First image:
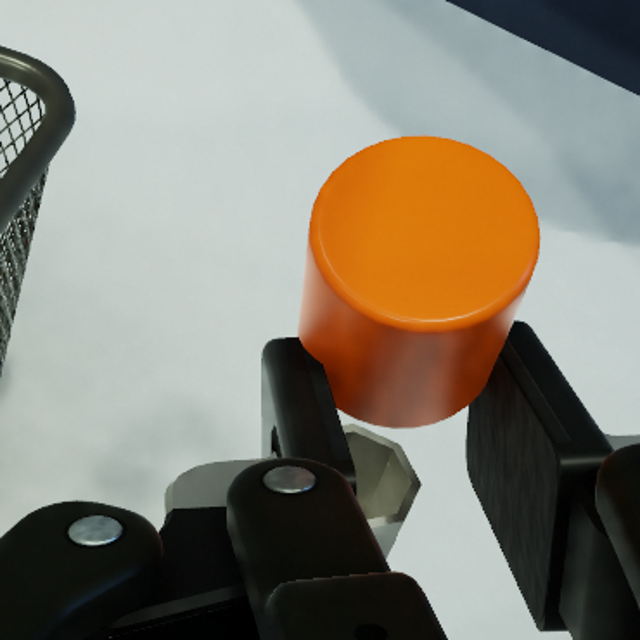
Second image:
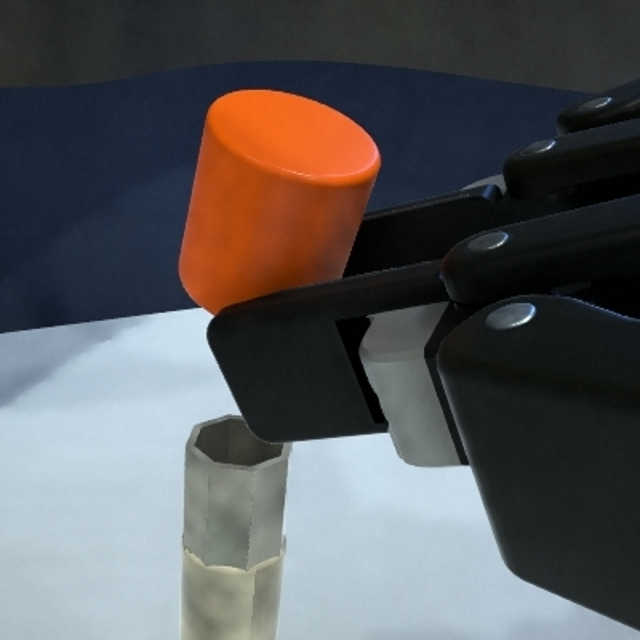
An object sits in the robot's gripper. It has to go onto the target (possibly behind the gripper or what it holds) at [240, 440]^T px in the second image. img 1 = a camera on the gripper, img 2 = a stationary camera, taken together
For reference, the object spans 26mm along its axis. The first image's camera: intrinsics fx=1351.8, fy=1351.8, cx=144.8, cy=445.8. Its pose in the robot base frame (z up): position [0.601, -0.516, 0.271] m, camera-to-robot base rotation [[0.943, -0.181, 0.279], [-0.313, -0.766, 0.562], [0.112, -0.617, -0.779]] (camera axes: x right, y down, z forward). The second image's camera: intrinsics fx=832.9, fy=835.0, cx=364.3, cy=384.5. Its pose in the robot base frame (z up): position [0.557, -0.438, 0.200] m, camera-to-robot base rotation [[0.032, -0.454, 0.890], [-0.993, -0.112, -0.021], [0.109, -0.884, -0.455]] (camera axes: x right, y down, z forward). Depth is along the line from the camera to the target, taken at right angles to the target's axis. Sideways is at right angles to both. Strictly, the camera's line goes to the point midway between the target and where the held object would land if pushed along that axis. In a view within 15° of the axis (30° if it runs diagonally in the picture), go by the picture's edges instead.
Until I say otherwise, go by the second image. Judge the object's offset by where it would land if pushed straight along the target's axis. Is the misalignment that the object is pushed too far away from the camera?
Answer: No
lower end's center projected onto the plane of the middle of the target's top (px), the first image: (340, 489)
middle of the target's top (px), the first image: (355, 475)
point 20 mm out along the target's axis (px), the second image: (245, 337)
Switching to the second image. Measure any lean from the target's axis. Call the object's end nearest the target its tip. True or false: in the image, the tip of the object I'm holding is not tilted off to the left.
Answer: False
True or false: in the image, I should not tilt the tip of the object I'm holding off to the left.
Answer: True
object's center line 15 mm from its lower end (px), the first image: (411, 280)
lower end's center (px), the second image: (256, 284)
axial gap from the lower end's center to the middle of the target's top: 30.7 mm
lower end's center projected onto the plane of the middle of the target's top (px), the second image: (247, 451)
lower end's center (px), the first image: (395, 342)
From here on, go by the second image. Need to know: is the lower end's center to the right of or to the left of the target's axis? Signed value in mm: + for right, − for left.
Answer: +1.3
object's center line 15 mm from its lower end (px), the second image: (278, 202)
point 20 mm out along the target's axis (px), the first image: (391, 383)
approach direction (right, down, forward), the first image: [-0.11, 0.62, 0.78]
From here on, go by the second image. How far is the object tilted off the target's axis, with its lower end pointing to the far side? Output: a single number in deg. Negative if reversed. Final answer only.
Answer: +15
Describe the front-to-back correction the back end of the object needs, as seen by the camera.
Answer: Leaning away from the camera
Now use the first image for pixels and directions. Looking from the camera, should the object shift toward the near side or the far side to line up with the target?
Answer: Far side
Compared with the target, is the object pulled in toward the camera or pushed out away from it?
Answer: Pulled in
